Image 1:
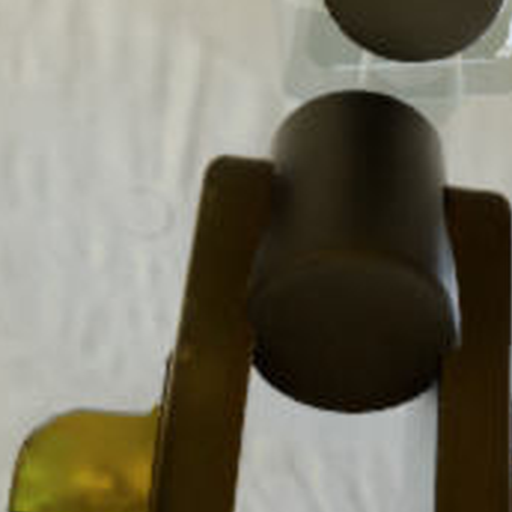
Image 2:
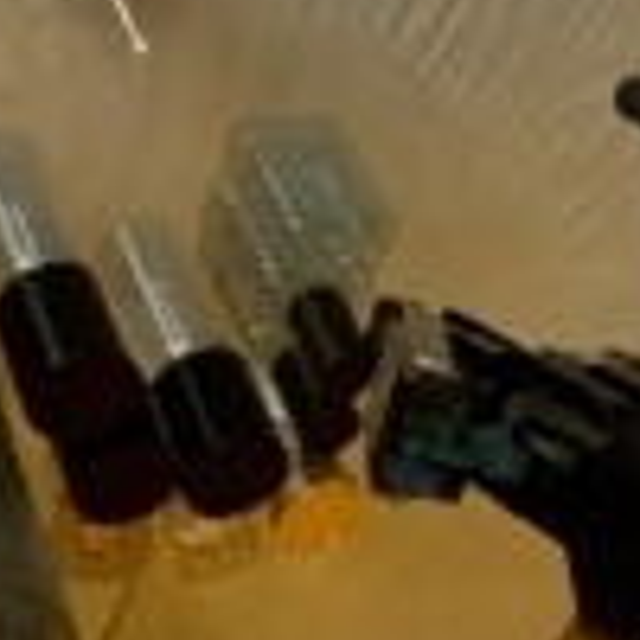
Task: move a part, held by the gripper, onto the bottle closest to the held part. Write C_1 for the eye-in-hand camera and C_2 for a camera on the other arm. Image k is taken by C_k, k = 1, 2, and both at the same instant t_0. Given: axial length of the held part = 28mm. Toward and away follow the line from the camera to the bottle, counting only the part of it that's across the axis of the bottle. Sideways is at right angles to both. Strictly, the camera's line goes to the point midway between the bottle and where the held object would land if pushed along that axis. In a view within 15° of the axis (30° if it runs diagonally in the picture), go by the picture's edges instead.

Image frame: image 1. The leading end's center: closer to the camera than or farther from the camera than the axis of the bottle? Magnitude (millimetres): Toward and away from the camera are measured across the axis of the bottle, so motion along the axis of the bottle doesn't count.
1 mm closer

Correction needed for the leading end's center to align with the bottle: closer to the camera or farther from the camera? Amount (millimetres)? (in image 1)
1 mm farther

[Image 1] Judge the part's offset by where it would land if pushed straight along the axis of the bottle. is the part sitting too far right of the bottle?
no

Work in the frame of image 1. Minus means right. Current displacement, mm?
6 mm
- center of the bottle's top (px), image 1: [411, 90]
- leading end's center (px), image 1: [357, 168]
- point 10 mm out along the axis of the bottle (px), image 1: [412, 134]
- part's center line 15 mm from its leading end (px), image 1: [353, 254]
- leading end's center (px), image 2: [396, 327]
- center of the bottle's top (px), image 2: [355, 278]
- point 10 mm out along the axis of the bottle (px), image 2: [368, 303]
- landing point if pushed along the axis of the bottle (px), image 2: [372, 282]
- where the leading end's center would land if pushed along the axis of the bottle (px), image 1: [362, 82]

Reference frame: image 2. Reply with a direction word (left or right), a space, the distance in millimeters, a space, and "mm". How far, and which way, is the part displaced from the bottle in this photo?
right 4 mm
